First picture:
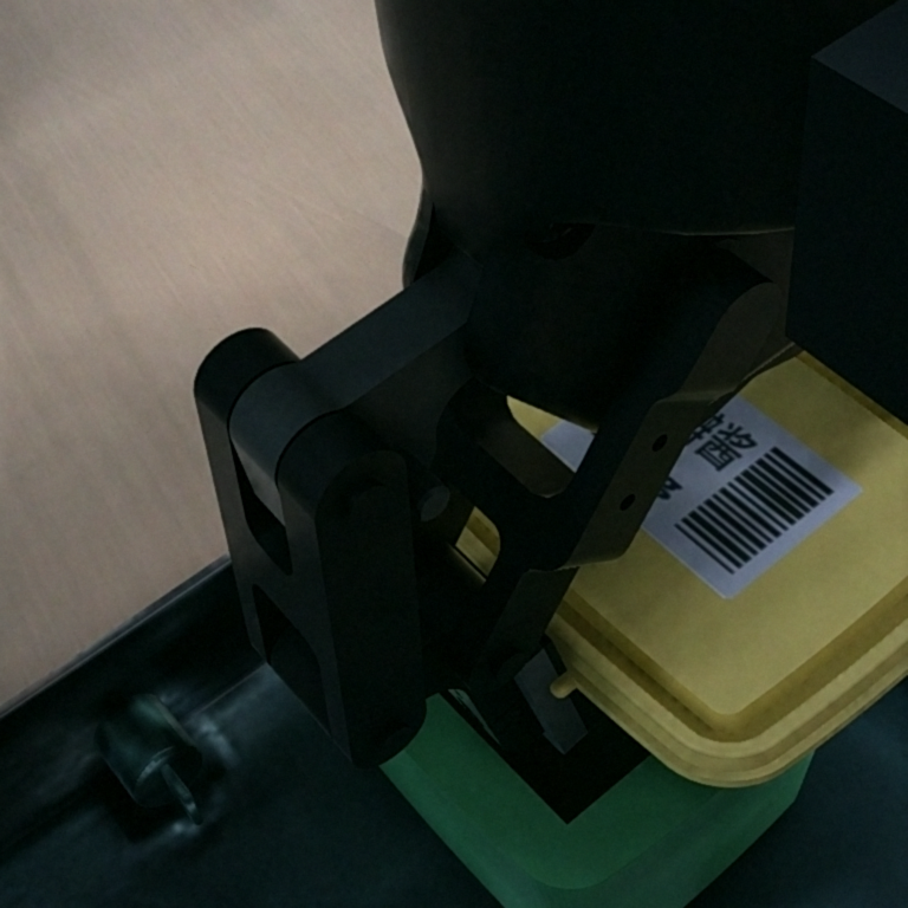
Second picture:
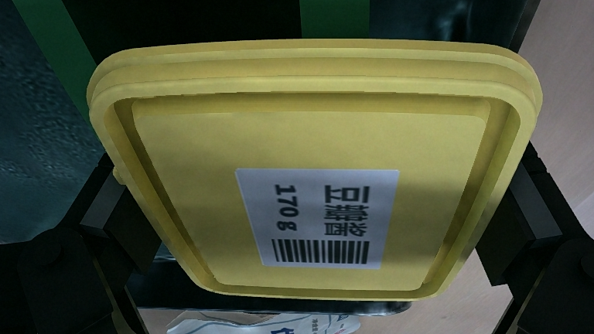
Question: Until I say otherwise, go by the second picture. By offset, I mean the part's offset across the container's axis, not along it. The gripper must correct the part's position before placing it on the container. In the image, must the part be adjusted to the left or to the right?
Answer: To the left

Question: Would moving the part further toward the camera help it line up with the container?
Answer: Yes

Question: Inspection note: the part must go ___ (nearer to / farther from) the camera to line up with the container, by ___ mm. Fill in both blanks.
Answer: Nearer to, 4.8 mm

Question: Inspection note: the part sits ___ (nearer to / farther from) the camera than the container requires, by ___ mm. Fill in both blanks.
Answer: Farther from, 4.8 mm
